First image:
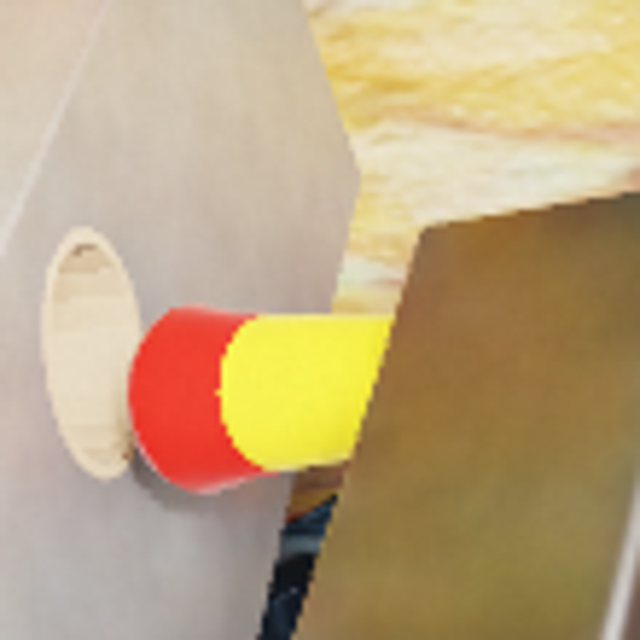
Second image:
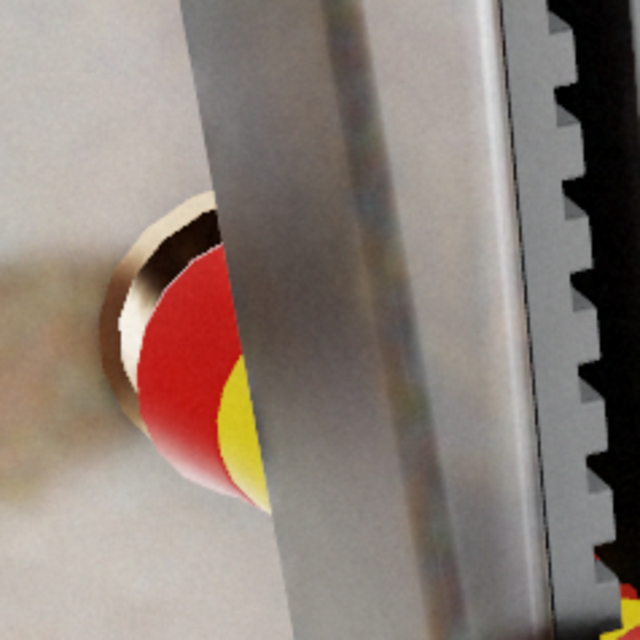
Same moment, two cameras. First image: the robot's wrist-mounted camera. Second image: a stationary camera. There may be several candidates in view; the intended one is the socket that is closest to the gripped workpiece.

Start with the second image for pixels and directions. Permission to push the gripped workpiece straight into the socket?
No. Swing the gripped workpiece's back end 20 degrees left and 13 degrees away from the camera, pivoting on its leading end. Move the gripped workpiece 1.7 mm right and 3.5 mm away from the camera. Then slide it straight in.
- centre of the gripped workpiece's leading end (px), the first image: (182,399)
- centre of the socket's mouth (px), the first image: (97,353)
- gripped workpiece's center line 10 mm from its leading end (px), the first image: (285,392)
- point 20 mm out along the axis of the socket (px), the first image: (360,327)
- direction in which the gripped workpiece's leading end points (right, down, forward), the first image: [-0.78, 0.23, 0.58]
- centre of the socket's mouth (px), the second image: (288,332)
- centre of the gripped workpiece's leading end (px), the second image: (254,350)
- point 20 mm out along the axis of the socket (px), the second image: (304,574)
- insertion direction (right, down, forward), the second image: [0.05, -0.55, 0.83]
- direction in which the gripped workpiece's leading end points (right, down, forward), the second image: [-0.28, -0.30, 0.91]
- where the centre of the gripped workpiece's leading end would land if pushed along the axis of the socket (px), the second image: (249,275)
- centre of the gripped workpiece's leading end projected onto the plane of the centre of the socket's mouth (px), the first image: (100,406)
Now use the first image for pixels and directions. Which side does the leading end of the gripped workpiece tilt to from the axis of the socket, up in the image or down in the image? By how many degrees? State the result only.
up, 1 degree
